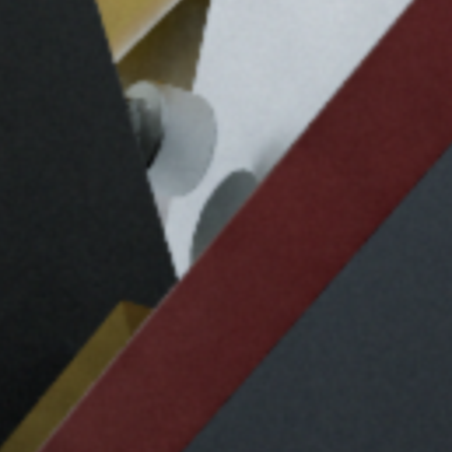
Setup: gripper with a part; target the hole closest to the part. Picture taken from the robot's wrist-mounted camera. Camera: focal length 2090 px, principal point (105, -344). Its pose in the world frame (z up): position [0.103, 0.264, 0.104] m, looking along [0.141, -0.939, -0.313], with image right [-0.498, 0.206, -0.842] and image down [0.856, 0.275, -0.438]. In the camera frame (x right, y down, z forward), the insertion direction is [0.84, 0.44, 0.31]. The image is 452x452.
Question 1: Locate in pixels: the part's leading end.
(189, 147)
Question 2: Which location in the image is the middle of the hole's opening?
(224, 228)
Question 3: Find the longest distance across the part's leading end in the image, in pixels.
107
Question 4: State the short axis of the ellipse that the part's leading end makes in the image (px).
56
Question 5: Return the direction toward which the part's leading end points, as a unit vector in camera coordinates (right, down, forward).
[0.83, 0.35, 0.44]
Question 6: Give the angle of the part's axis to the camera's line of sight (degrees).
57
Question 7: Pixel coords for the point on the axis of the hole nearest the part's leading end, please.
(156, 199)
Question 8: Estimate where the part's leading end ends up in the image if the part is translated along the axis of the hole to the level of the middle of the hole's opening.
(257, 177)
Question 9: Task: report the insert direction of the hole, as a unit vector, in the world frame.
[0.00, 0.00, -1.00]
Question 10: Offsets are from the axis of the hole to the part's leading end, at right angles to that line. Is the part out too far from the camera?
No
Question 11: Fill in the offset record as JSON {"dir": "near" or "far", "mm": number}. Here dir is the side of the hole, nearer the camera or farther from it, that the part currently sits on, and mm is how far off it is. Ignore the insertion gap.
{"dir": "near", "mm": 2.0}
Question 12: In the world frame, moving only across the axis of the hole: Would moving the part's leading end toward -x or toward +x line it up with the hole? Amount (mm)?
5.3 mm +x
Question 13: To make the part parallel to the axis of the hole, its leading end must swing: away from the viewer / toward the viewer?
Toward
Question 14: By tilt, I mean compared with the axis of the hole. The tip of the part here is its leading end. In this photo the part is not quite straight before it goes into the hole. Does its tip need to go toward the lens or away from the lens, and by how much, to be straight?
Toward the lens, 7°
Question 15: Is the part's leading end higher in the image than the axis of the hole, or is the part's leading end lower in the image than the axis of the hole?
Higher
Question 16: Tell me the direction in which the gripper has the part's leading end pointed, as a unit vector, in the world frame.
[-0.06, -0.15, -0.99]
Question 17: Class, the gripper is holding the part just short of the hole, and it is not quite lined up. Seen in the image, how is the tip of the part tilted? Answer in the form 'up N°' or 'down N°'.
up 6°
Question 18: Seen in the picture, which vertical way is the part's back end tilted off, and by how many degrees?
Down, 6°
